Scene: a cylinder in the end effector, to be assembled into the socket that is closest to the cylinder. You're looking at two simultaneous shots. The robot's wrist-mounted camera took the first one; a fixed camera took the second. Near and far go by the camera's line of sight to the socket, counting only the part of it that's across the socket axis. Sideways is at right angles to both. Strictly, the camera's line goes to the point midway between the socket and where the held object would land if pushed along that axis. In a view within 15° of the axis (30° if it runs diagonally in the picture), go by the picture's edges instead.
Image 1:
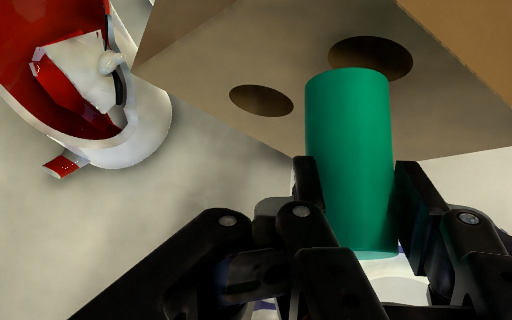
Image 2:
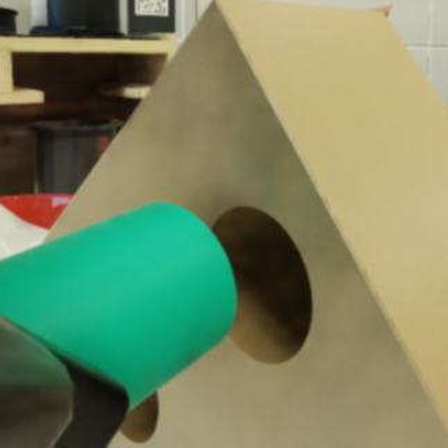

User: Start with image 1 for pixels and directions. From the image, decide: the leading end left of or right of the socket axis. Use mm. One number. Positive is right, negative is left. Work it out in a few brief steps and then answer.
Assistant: Leading end at (345, 85), socket at (369, 61)
Gap along the axis ≈ 13.6 mm
Pushed straight in, it lands at (351, 54)
Its miss has a component of 19.1 px left
Scale that way ≈ 2.7 px/mm
Offset = 19.1 / 2.7 = 7.1 mm
Answer: -7.1
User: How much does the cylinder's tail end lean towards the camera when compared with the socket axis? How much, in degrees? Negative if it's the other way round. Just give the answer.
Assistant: -5
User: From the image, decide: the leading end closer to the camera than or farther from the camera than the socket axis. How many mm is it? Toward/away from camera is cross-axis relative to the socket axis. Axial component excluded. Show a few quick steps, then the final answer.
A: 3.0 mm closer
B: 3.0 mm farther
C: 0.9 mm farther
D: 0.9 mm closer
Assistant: Image 1: leading end at (345, 85), socket at (369, 61)
Image 2: leading end at (176, 276), socket at (253, 284)
Let g be the gap along the axis, d the offset away from image 1's camera, and s the offset to the right in image 1
s ≈ -7.1 mm
In image 1 it looks 9.6 mm out along the axis: 0.84 g + 0.55 d + 0.01 s = 9.6
In image 2 it looks -6.5 mm across the axis (down is positive): 0.83 d + 0.56 s = -6.5
Solving: g = 13.5 mm, d = -3.0 mm
Answer: A
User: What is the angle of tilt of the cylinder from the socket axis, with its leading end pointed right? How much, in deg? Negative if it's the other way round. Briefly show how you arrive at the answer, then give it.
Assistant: Leading end at (345, 85)
50 mm back along its center line: (351, 222)
If it were straight, that would be at (322, 216)
The difference has a component of 29.4 px right
At about 3.06 px/mm, that's 29.4 / 3.06 = 9.6 mm
Its tail end leans asin(9.6 / 50) = 11° that way, so its leading end points left
Answer: -11
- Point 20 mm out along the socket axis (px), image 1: (361, 107)
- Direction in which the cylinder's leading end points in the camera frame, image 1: [0.01, -0.96, 0.29]
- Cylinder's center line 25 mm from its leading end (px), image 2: (60, 342)
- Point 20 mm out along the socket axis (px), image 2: (168, 316)
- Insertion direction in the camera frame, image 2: [0.67, -0.07, 0.74]
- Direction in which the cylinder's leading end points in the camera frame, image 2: [0.52, -0.18, 0.84]
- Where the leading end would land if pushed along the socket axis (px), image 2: (231, 258)
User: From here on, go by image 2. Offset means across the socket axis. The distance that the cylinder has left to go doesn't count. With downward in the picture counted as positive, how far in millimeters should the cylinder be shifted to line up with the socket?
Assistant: +6.4 mm
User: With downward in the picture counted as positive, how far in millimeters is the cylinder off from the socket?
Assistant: -6.4 mm
